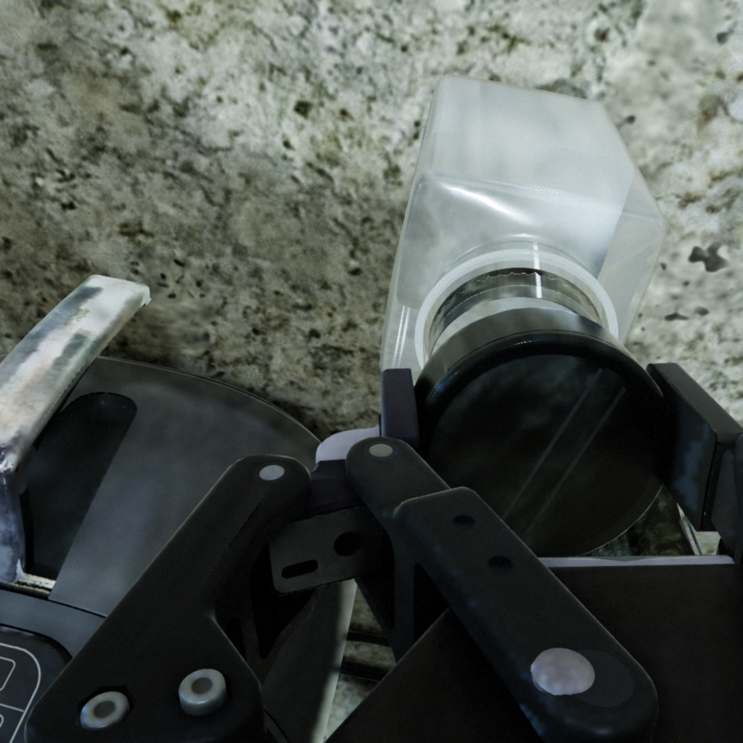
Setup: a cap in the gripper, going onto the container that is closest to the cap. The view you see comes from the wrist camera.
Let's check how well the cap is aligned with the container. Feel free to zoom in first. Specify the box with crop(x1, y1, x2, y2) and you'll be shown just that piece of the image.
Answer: crop(300, 190, 740, 630)
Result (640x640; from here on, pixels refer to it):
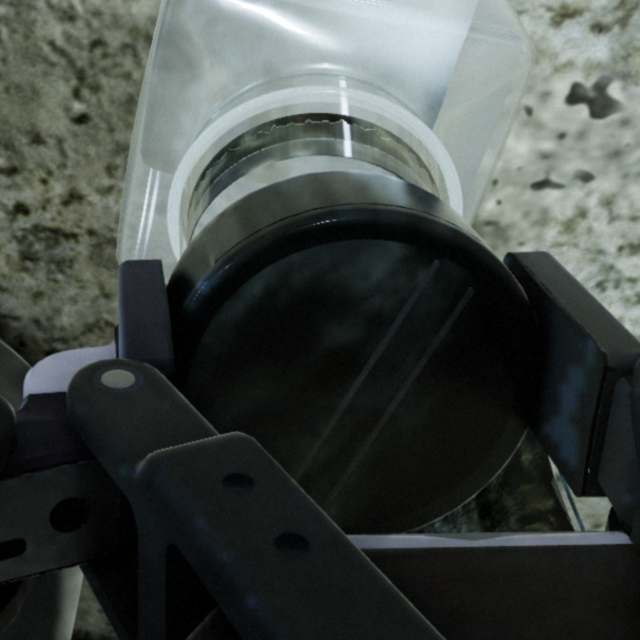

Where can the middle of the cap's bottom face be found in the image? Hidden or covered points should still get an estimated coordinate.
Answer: [327, 331]

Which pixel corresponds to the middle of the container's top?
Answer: [314, 268]

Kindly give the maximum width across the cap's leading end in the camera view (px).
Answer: 346 px

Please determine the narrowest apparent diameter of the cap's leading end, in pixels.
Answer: 302 px

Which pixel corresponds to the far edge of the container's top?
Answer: [323, 372]

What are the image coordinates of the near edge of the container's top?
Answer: [305, 147]

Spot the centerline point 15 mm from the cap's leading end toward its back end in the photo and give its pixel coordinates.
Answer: [345, 376]

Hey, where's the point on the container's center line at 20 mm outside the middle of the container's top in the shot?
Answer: [319, 337]

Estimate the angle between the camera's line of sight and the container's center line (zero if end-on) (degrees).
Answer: 35°

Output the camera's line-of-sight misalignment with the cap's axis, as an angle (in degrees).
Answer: 28°

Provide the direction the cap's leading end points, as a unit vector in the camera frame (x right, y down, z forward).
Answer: [0.02, -0.38, 0.92]

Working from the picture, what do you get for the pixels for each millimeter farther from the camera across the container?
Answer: 4.6

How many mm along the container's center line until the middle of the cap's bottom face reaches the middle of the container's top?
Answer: 22.1 mm

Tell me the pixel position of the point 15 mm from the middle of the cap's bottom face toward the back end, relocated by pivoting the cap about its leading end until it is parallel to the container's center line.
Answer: [332, 394]

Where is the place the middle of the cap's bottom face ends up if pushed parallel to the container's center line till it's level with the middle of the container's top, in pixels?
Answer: [321, 255]

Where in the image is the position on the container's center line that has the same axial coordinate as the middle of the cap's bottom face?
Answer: [320, 345]

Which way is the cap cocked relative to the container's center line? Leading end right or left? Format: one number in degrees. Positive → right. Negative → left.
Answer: -8

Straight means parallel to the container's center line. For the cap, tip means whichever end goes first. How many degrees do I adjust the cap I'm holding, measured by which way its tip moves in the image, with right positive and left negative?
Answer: 8°

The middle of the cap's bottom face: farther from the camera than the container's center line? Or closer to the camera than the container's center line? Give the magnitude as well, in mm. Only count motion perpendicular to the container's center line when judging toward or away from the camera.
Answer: closer, 2.7 mm

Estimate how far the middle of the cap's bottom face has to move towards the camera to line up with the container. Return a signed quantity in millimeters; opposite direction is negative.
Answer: -2.7

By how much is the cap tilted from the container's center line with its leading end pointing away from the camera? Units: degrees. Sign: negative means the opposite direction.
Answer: 11

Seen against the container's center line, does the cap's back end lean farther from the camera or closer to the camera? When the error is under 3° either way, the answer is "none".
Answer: closer
